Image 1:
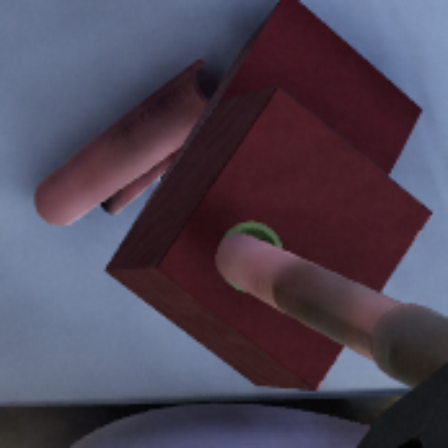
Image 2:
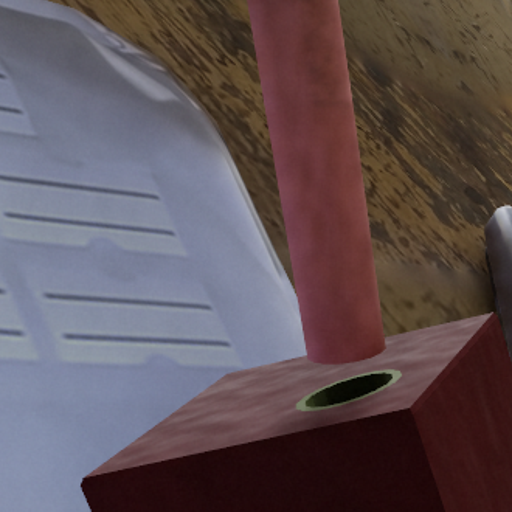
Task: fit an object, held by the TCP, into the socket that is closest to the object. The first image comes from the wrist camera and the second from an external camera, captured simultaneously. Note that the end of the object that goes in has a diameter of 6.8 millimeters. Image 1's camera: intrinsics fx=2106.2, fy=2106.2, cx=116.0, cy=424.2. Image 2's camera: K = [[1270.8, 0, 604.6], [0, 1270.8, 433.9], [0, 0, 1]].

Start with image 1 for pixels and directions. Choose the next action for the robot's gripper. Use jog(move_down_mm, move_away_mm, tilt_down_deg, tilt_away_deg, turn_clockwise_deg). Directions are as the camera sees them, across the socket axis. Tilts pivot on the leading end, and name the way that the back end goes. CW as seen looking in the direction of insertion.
jog(0.1, 3.2, -8, 8, 0)
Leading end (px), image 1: (237, 257)
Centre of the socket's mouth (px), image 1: (251, 257)
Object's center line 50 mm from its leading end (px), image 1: (344, 310)
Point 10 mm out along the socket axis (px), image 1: (279, 255)
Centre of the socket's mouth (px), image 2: (348, 389)
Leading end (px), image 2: (348, 362)
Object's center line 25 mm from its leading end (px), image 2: (302, 64)
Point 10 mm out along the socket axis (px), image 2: (312, 283)
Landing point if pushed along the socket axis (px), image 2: (359, 394)
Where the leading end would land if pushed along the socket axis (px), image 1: (229, 257)
